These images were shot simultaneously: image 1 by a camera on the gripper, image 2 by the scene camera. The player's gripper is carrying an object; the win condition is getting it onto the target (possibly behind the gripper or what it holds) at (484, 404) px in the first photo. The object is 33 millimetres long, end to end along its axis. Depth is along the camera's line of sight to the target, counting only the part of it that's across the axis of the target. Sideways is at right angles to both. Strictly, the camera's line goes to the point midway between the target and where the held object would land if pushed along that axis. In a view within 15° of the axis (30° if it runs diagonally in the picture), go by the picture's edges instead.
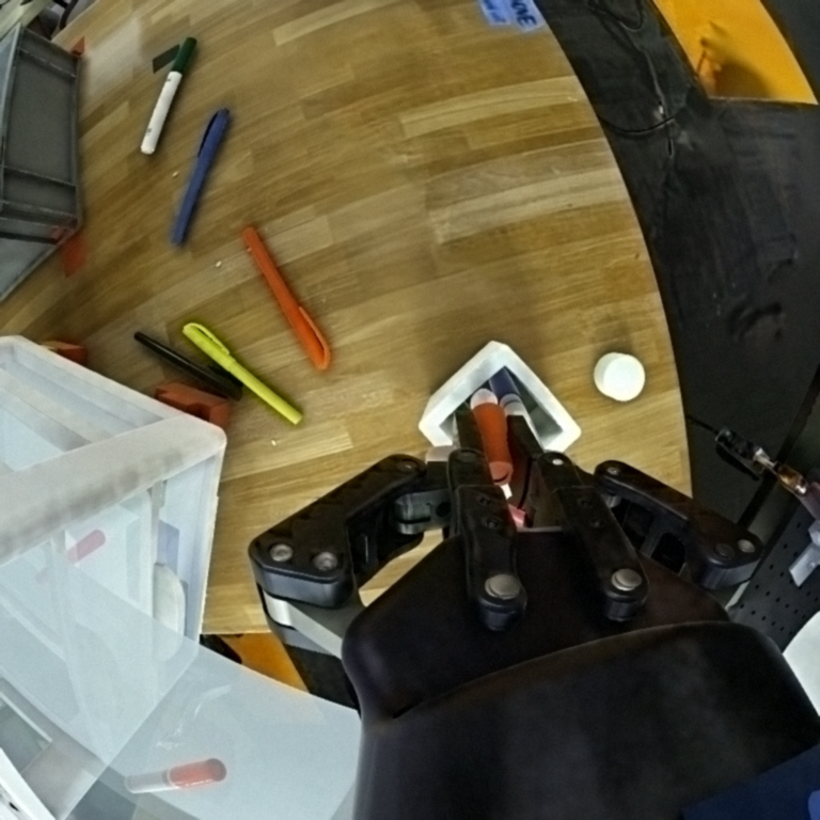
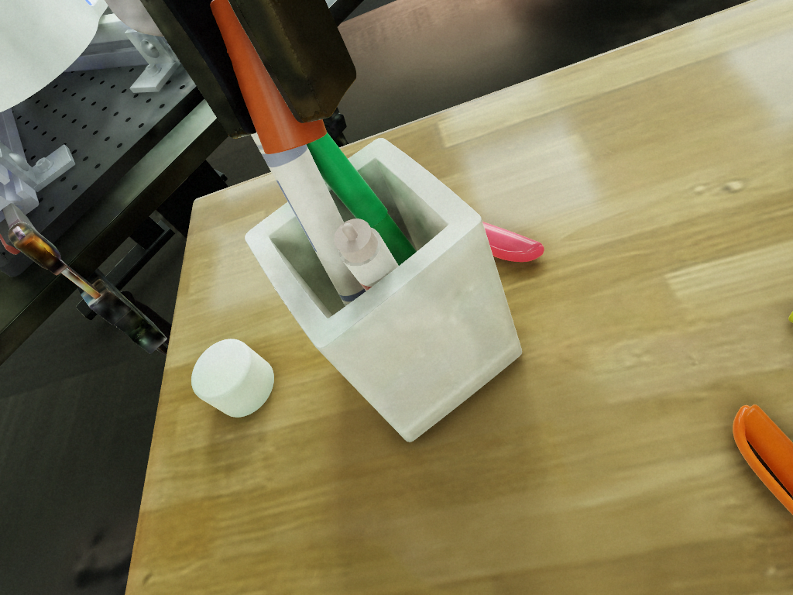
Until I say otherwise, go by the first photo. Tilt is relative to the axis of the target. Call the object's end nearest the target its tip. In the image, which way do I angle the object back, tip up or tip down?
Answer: Tip down
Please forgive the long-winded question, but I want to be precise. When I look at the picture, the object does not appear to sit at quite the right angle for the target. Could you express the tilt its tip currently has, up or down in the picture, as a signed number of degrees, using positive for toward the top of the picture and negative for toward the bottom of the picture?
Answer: +27.7°
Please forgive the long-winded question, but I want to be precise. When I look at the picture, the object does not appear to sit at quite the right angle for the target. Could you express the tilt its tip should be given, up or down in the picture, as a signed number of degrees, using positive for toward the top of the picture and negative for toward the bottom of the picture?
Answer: -27.7°
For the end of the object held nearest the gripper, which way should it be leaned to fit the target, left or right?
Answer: left
